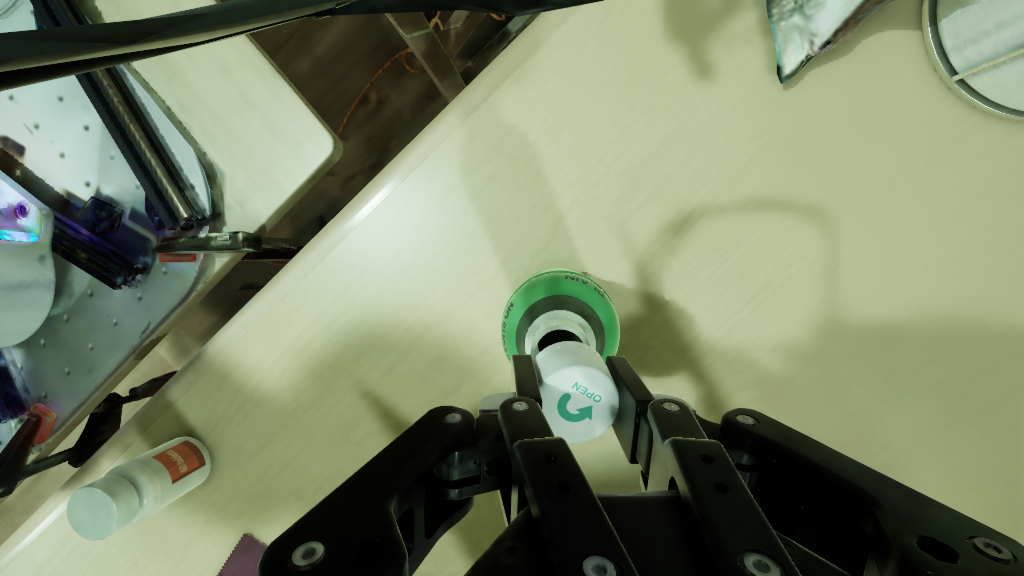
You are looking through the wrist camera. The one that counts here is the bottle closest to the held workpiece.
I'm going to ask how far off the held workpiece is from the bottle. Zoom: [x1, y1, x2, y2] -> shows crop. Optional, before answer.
[500, 300, 640, 440]
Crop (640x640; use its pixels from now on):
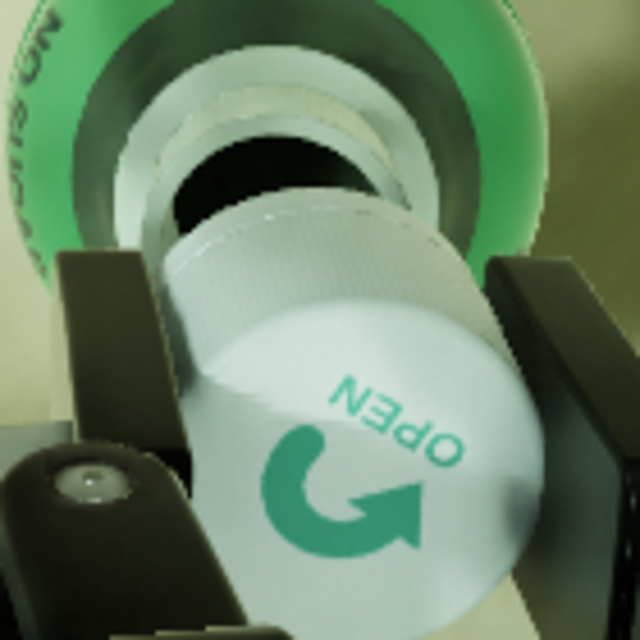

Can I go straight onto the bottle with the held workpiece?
Not yet. Swing the held workpiece's rear end 8° to the left and 11° toward the top of the picture, pivoting on its leading end. Move the held workpiece 2 mm to the left and 6 mm toward the top of the picture. Then slide it straight on.

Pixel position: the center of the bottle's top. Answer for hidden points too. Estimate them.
(277, 250)

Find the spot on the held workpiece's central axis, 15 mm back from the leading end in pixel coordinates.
(338, 447)

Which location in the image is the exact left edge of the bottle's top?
(137, 247)

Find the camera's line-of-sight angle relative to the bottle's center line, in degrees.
12°

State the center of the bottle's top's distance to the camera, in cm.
18.5 cm

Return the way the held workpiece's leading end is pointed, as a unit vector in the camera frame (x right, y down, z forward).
[-0.04, -0.26, 0.96]

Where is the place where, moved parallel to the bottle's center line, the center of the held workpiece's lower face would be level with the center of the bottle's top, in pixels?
(302, 315)

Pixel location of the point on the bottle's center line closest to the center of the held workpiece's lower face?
(279, 287)

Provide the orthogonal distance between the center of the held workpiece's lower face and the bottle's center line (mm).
6 mm
